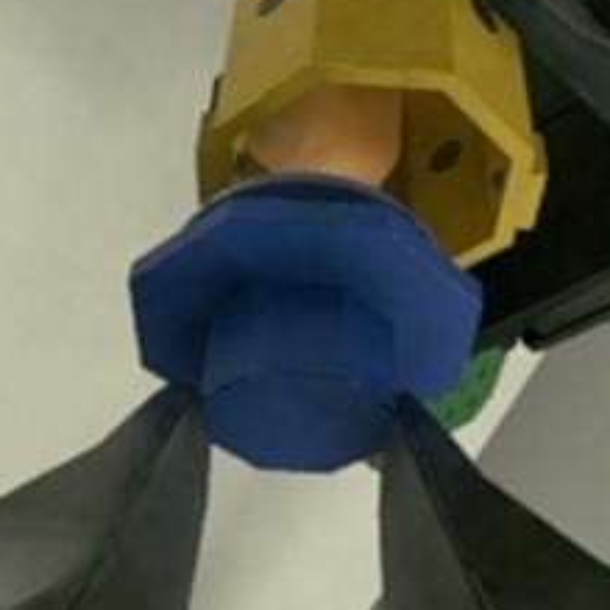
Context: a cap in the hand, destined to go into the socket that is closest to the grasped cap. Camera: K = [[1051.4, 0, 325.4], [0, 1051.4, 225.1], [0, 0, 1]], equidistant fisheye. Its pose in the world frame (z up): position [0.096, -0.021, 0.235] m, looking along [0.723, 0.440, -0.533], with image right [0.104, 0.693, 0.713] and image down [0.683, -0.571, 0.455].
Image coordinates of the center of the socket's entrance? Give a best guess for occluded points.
[368, 190]
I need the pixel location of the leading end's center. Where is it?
[307, 256]
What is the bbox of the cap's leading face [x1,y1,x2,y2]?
[183, 166, 432, 331]
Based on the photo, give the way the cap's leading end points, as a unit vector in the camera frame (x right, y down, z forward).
[0.04, -0.73, 0.68]
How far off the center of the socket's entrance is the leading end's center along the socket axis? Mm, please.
9.1 mm
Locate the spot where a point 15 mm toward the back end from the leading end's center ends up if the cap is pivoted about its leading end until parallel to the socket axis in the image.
[301, 339]
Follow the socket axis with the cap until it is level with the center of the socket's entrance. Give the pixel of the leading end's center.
[310, 211]
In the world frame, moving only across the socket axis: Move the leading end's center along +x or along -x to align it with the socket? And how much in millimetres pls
3.8 mm -x
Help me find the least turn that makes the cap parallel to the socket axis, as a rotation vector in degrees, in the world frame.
[0, 0, 0]
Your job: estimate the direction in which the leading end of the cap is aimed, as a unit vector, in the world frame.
[0.00, 0.74, -0.67]
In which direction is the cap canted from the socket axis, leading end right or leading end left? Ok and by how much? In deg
0.1 degrees left
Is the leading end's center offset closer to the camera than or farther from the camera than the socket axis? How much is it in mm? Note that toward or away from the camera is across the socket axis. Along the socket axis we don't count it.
4.9 mm farther
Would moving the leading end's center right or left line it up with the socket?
right
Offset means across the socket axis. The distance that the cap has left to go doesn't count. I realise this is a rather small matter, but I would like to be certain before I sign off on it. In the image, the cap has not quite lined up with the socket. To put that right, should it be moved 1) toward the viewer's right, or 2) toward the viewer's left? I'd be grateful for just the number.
1
